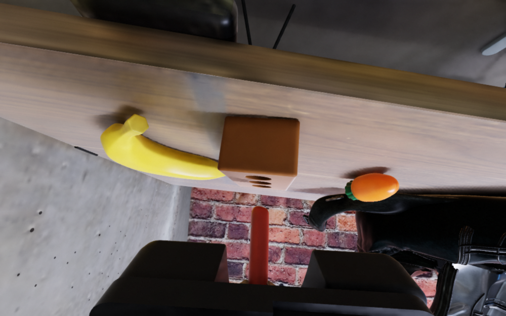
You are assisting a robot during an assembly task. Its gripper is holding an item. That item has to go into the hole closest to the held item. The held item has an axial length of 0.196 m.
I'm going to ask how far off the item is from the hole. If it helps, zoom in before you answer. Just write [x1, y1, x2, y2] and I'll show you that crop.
[200, 150, 330, 280]
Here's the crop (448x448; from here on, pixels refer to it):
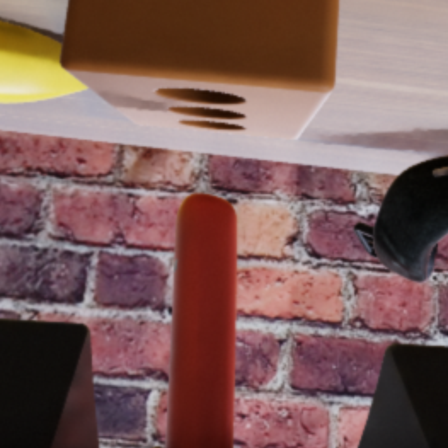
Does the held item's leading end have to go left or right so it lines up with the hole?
Left
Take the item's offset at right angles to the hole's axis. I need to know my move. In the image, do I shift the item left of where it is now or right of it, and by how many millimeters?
Left of it, 2.2 mm
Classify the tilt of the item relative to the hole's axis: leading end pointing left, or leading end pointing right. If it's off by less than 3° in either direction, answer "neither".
neither
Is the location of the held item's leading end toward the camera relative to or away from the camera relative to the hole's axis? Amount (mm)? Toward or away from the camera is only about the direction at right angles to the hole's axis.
Unclear from this view: somewhere between 6.0 mm toward and 8.0 mm away. A closer look or another angle would help.
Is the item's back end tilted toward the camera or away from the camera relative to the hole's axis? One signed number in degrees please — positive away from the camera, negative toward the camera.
-29
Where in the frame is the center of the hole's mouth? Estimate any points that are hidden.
(206, 112)
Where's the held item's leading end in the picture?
(207, 200)
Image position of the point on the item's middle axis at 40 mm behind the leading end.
(187, 367)
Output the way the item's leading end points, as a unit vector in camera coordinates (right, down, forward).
[0.13, -0.72, 0.68]
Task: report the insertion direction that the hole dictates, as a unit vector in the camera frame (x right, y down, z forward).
[0.10, -0.96, 0.25]
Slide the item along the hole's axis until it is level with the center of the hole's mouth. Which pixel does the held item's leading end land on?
(215, 113)
